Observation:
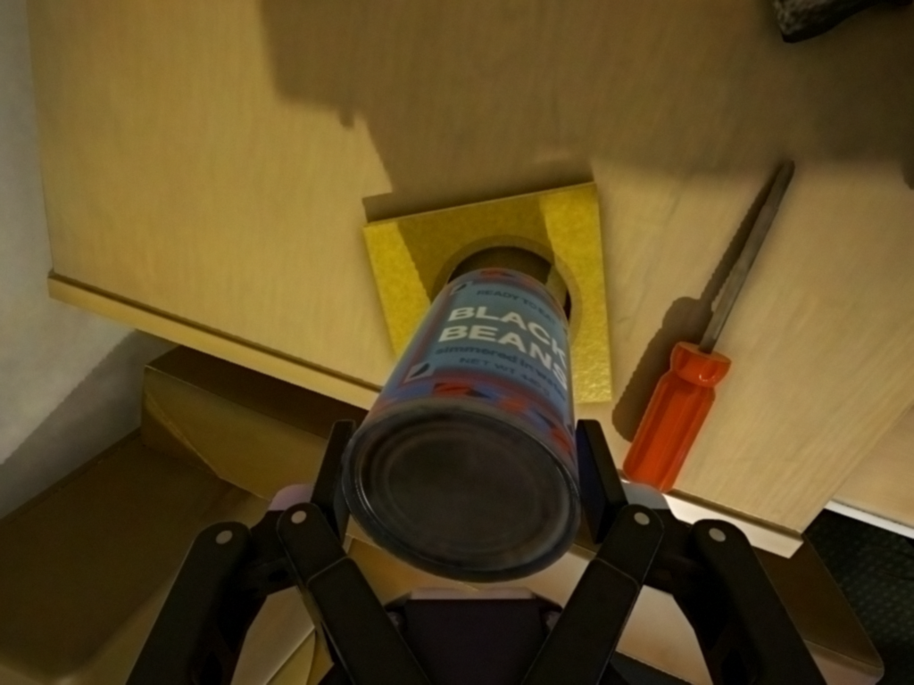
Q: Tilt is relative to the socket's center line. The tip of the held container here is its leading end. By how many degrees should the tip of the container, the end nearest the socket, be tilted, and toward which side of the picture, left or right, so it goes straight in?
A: 2° to the right

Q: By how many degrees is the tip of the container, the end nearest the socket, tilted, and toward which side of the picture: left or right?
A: 2° to the left

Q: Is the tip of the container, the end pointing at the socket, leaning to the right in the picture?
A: No

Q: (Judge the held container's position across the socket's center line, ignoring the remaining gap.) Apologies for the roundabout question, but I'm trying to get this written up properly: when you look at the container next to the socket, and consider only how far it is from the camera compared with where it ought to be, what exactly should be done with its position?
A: Move it closer to the camera

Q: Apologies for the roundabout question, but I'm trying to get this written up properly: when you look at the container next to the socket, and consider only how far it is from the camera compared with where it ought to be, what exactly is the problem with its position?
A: It's too far from the camera

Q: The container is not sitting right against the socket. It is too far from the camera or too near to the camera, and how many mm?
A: Too far from the camera, by 4 mm.

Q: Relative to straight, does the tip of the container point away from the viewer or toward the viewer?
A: toward

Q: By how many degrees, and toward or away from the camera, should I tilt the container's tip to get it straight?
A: 5 degrees, away from the camera.

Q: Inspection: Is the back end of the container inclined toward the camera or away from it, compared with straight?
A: The back end is inclined 5° away from the camera.
